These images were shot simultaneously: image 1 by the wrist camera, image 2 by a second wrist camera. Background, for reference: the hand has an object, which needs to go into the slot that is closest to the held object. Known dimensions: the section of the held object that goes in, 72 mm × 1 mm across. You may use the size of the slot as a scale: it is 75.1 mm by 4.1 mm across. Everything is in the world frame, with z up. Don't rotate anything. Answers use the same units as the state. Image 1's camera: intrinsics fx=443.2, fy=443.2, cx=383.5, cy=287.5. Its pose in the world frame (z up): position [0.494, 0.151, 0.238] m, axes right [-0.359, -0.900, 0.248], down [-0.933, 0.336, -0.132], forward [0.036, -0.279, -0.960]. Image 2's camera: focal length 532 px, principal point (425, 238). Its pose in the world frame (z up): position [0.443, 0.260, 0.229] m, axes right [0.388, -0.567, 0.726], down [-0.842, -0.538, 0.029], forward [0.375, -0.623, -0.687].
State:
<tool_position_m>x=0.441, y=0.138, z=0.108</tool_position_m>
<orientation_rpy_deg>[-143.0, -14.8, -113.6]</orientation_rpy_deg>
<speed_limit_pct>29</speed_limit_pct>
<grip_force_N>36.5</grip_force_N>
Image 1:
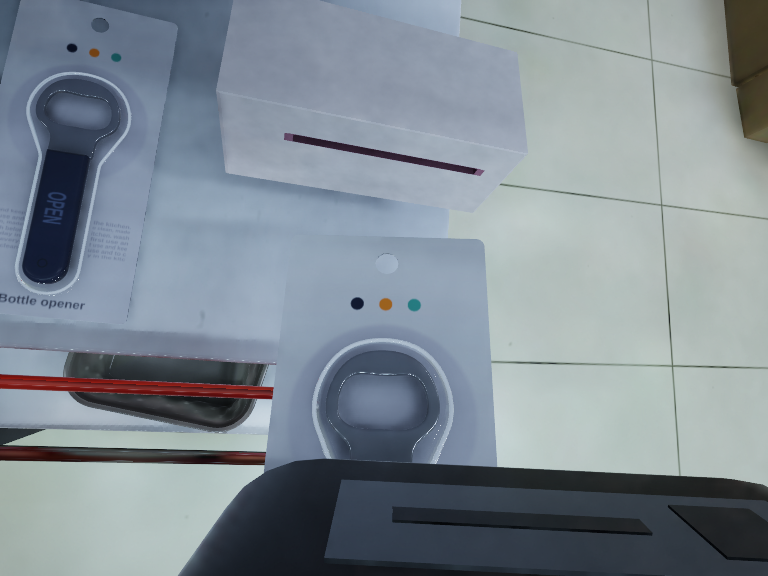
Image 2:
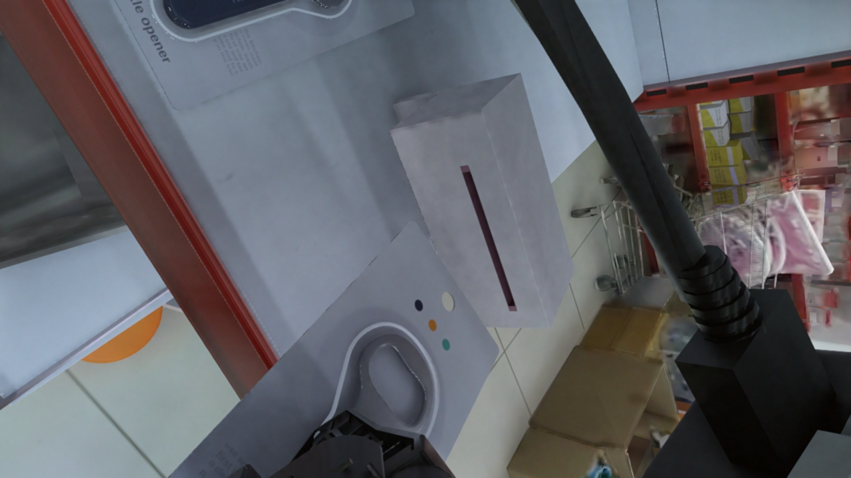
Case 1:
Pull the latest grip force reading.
36.5 N

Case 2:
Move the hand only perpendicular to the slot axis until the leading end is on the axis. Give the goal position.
x=0.442, y=0.139, z=0.110
